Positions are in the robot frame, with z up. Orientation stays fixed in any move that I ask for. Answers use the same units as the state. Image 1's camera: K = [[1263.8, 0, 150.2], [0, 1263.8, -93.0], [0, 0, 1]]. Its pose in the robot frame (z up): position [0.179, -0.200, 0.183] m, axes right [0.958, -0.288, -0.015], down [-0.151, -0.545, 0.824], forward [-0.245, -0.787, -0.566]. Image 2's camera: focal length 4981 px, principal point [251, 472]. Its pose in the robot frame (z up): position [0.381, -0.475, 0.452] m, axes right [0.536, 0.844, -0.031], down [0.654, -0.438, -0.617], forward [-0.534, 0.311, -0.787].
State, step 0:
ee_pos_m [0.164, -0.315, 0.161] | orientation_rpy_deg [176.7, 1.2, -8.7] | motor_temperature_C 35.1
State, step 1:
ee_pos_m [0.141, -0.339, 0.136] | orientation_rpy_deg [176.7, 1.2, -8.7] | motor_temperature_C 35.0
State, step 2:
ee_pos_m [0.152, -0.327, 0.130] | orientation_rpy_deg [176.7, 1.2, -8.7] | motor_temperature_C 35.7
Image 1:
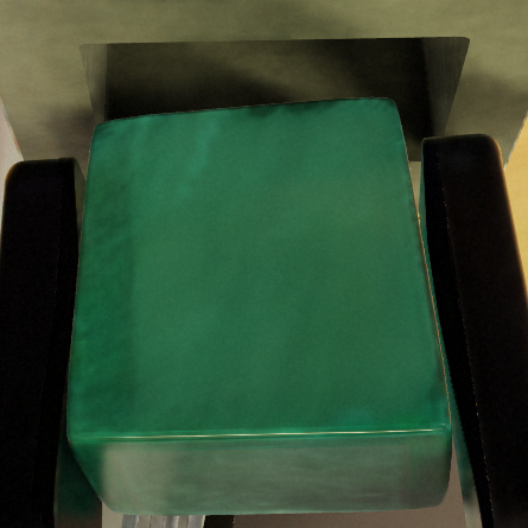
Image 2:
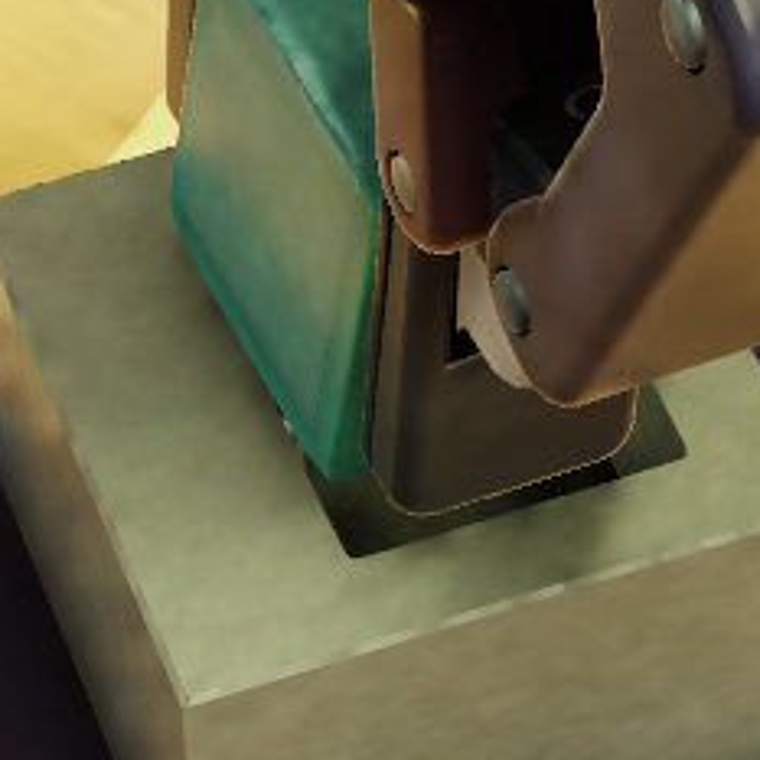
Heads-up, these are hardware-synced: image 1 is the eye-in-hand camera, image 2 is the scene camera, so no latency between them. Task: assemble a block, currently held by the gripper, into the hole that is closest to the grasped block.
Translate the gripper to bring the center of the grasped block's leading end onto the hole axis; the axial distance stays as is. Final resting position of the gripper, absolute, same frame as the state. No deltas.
[0.155, -0.322, 0.130]

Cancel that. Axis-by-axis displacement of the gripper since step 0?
[-0.012, -0.012, -0.031]

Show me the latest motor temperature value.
35.7 C
